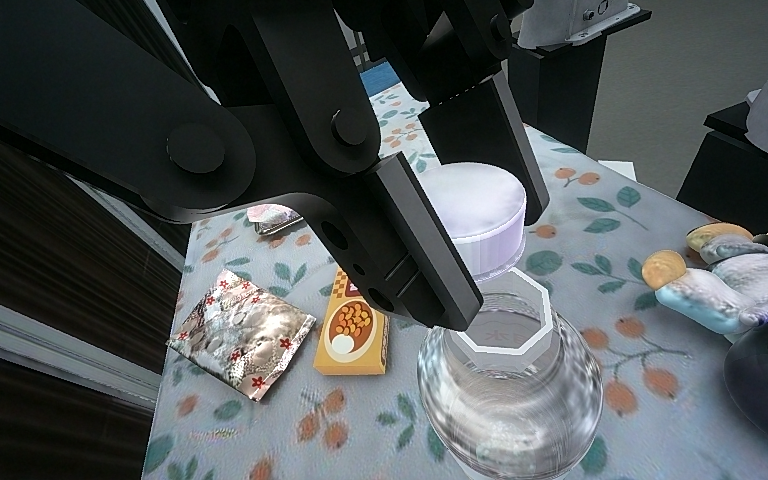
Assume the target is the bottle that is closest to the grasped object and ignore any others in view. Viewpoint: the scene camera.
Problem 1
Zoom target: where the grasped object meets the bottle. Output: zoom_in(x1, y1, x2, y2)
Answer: zoom_in(290, 180, 570, 460)
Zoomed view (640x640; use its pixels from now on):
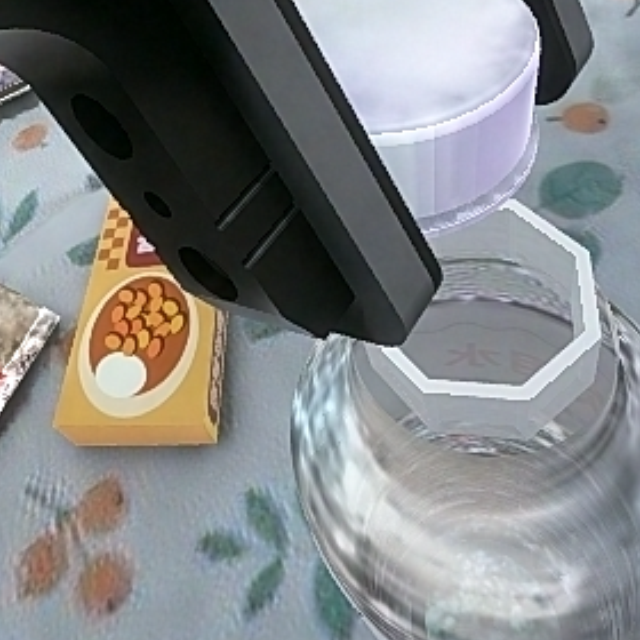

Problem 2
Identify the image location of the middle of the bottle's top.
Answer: (471, 288)

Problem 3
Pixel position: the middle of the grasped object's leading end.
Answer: (384, 134)

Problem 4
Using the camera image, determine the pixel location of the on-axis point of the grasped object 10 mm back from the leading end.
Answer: (378, 63)

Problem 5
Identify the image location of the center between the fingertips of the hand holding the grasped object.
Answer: (409, 139)

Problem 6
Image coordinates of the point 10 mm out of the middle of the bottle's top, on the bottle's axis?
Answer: (467, 236)

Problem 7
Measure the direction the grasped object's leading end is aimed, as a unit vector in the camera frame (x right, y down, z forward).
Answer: [0.22, 0.73, 0.65]

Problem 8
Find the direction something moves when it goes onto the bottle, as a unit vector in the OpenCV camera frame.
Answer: [0.29, 0.66, 0.69]

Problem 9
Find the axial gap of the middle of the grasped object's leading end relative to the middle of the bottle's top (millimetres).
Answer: 12.3 mm

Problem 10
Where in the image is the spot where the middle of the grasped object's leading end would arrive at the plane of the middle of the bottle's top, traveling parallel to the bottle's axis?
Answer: (396, 200)

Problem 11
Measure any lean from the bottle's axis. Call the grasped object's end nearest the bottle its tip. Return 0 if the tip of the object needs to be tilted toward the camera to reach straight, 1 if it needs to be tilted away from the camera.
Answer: 1

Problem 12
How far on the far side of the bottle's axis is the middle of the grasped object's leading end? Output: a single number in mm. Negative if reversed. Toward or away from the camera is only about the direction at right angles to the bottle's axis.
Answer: 13.0

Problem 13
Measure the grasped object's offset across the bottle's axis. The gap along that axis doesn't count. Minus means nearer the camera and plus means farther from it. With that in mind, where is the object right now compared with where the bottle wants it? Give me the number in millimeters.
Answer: +13.0 mm

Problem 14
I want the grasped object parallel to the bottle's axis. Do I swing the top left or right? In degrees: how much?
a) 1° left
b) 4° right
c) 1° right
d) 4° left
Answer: d
